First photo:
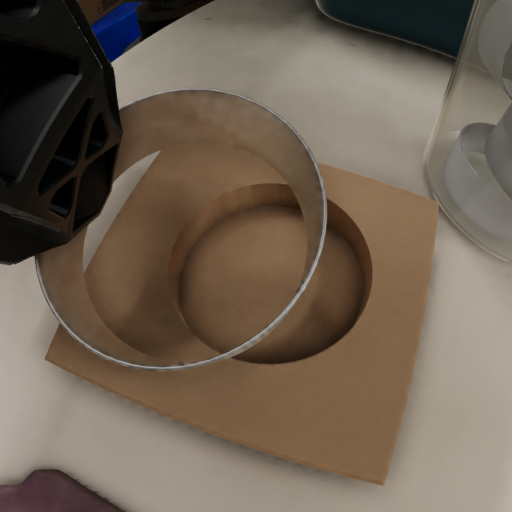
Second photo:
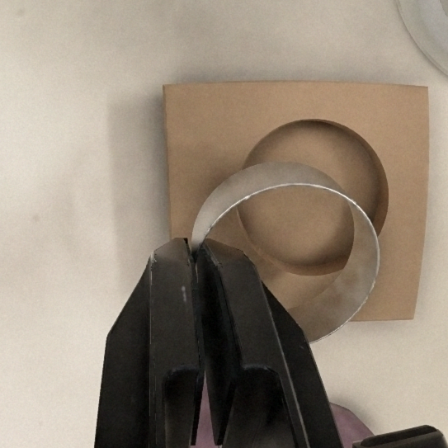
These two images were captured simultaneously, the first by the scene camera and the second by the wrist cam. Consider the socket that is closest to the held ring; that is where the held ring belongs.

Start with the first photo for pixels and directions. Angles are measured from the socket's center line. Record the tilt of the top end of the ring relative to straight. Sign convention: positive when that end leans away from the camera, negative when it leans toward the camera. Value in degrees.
-14.7°
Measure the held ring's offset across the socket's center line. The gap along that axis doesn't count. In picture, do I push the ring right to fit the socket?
Yes
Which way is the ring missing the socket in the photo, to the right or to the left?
It's missing it to the left.
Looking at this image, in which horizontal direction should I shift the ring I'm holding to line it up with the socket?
To the right.
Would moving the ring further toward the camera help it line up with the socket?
No
